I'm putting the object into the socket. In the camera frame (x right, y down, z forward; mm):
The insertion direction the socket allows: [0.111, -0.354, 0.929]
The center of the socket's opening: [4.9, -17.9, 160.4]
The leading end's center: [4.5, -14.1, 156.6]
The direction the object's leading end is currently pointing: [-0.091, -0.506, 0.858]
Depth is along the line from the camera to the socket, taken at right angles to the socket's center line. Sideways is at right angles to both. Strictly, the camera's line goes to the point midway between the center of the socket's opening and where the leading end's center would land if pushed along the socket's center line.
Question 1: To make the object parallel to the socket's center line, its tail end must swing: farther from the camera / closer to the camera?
Closer

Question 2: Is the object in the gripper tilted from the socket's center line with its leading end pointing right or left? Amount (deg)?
Left, 13.8°

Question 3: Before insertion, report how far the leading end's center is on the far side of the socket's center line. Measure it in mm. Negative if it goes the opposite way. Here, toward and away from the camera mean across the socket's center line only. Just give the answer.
2.1

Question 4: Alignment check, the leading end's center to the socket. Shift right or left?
Left
